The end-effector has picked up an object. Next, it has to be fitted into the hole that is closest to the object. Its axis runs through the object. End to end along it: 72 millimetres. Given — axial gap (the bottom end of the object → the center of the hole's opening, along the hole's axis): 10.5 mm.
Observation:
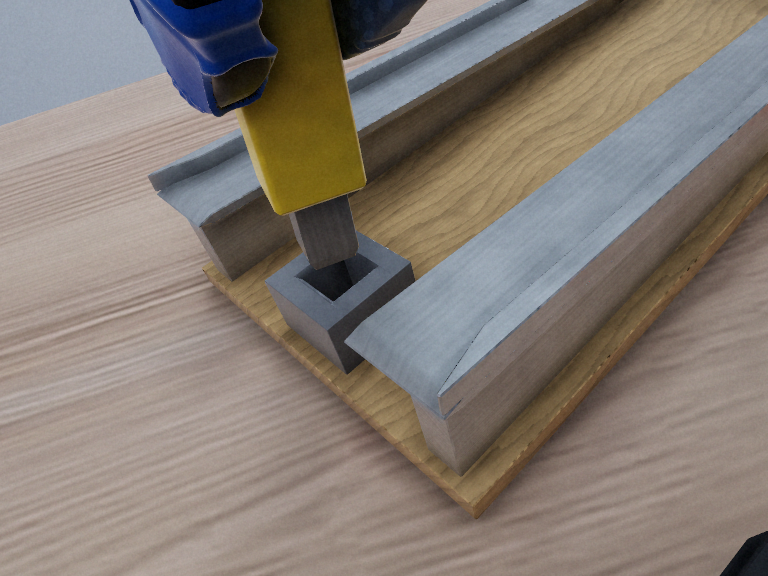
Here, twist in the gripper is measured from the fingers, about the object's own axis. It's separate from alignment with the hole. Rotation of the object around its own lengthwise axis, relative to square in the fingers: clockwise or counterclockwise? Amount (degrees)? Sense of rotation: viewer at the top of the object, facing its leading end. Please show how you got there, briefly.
Across its leading end, its midline runs from (308, 261) to (351, 245)
Square in the fingers, that would run from (312, 264) to (347, 242)
So it's rolled about 22° clockwise
Answer: 22° clockwise
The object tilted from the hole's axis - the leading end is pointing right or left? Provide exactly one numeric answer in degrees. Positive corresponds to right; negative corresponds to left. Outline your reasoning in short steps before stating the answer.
Leading end at (330, 253)
50 mm back along its center line: (270, 32)
If it were straight, that would be at (250, 45)
The difference has a component of 24.1 px right
At about 5.62 px/mm, that's 24.1 / 5.62 = 4.3 mm
Its top leans asin(4.3 / 50) = 5° that way, so its leading end points left
Answer: -5
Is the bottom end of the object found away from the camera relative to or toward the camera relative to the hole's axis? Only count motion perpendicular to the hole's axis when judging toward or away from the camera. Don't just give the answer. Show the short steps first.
Leading end at (330, 253), hole at (335, 271)
Gap along the axis ≈ 10.5 mm
Pushed straight in, it lands at (341, 283)
Its miss has a component of 14.0 px toward the camera
Scale that way ≈ 2.62 px/mm
Offset = 14.0 / 2.62 = 5.3 mm
Answer: toward
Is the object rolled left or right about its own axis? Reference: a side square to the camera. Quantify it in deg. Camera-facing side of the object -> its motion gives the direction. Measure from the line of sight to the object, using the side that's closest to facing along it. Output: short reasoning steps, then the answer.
Across its leading end, its midline runs from (308, 261) to (351, 245)
Square to the camera, that would run from (307, 259) to (352, 247)
So it's rolled about 9° right
Answer: 9° right
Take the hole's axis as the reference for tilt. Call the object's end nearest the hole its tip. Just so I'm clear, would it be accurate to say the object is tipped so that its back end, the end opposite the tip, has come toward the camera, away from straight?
No
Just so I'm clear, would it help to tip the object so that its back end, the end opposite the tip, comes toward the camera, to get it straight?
Yes
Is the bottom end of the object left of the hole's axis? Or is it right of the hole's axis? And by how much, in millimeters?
0.3 mm right
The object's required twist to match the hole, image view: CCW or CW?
CCW
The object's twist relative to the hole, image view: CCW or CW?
CW
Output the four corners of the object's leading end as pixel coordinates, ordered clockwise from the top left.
(302, 249), (343, 234), (358, 256), (315, 273)
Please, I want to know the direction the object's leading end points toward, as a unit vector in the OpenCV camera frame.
[0.16, 0.76, 0.63]
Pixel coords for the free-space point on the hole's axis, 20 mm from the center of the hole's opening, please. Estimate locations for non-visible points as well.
(312, 210)
